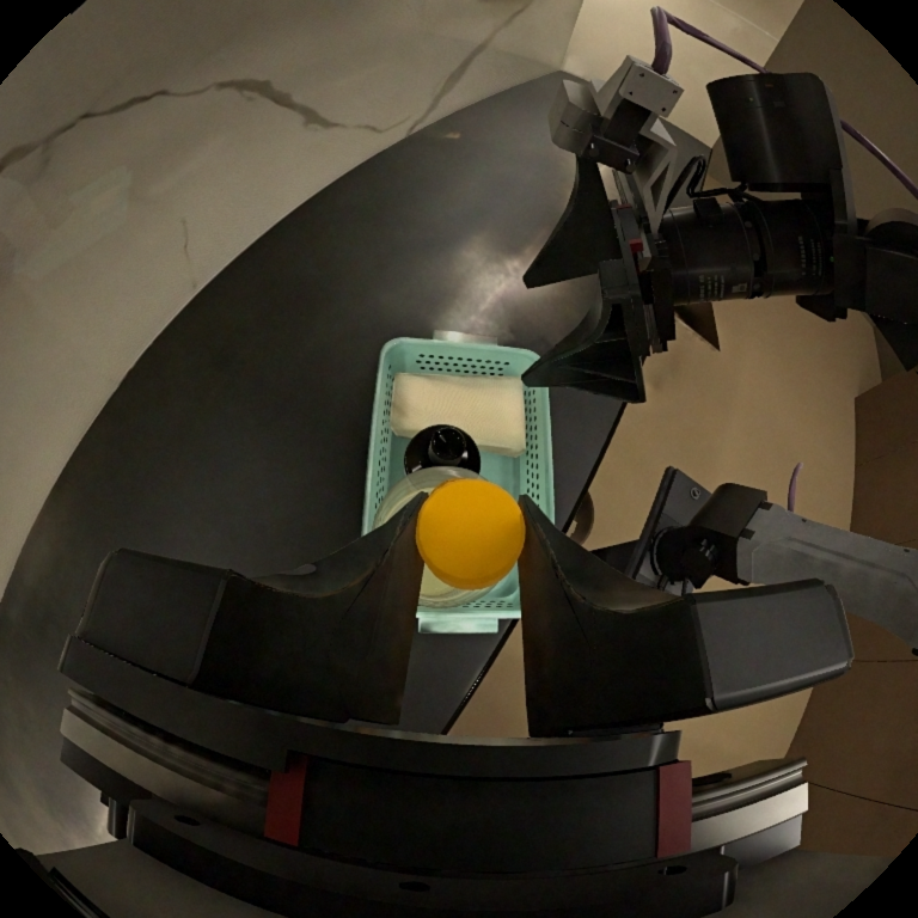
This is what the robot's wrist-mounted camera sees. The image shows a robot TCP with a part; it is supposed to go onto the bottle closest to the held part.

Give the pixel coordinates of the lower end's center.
(470, 540)
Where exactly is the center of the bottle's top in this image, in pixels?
(464, 511)
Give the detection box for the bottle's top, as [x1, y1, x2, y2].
[429, 478, 498, 546]
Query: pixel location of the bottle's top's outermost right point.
(498, 512)
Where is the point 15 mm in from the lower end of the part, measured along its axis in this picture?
(470, 528)
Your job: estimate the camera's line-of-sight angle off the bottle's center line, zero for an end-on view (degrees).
13°
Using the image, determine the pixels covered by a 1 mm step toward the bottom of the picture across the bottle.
2.5
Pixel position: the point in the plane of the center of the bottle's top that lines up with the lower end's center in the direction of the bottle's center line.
(460, 547)
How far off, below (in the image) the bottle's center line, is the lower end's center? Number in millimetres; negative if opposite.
+14
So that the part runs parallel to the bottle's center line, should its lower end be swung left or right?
left
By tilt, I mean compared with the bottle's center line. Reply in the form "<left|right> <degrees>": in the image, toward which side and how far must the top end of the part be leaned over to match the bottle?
right 10
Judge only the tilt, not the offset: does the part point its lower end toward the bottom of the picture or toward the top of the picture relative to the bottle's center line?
down
